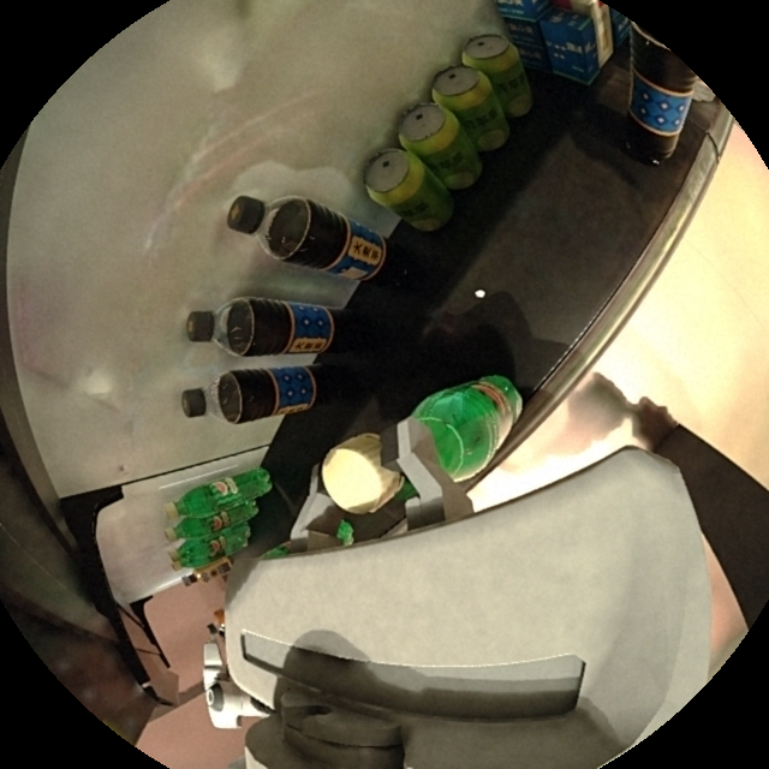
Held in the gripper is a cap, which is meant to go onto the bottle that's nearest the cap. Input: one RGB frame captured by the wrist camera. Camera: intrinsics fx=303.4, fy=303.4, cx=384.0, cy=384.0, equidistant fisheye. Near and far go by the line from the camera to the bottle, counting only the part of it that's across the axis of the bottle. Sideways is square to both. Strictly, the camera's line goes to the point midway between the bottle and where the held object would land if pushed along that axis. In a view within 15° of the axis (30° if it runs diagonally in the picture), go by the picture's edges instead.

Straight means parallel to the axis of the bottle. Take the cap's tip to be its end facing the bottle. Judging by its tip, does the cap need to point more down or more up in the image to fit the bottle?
down

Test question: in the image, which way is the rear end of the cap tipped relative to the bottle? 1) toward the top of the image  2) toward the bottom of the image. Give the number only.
2

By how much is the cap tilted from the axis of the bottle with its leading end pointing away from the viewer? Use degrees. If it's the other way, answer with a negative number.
1
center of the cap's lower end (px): (373, 466)
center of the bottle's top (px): (393, 476)
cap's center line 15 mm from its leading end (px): (354, 479)
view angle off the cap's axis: 39 degrees
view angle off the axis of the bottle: 38 degrees
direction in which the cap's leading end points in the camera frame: [0.50, -0.13, 0.86]
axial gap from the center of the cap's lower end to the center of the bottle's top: 8.7 mm
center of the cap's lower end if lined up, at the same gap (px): (383, 482)
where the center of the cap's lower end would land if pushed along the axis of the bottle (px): (384, 460)
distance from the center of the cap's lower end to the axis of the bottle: 8.3 mm
